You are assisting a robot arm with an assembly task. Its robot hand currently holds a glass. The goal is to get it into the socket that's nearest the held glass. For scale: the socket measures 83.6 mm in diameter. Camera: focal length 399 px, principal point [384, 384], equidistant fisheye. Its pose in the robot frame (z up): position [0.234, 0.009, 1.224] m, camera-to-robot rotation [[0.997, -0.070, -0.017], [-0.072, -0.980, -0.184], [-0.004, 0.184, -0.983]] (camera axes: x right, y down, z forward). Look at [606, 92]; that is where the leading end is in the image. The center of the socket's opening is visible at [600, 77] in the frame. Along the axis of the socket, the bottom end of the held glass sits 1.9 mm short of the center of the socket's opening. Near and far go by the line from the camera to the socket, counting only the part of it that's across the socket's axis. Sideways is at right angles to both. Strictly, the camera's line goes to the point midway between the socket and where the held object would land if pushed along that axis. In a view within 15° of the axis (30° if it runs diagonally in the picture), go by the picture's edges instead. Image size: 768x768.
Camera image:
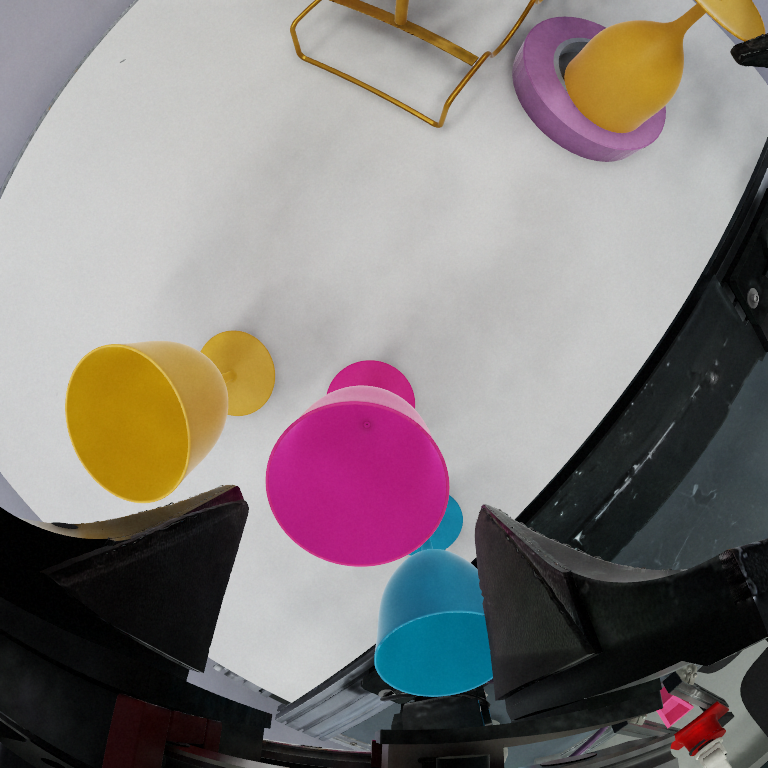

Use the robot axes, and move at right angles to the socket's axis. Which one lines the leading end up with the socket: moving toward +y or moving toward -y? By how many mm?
17.9 mm +y
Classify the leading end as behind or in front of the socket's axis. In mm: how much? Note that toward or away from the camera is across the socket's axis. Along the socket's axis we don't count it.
12.3 mm in front
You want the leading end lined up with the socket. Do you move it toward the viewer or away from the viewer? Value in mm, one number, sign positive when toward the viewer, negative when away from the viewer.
-12.3
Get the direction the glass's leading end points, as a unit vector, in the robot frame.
[0.01, 0.01, -1.00]
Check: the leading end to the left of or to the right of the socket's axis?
Right
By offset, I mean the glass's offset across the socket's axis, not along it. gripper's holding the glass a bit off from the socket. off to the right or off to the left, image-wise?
to the right
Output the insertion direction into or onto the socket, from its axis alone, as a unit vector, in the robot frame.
[0.00, 0.00, -1.00]
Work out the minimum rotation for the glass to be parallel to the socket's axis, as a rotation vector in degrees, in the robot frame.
[0, 1, 0]
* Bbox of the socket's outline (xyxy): [558, 41, 638, 116]
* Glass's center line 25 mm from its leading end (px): [619, 80]
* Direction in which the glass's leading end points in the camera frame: [0.02, -0.19, 0.98]
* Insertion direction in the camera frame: [0.00, -0.18, 0.98]
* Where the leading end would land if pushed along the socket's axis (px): [605, 93]
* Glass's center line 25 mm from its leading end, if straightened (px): [619, 80]
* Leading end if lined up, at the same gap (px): [601, 76]
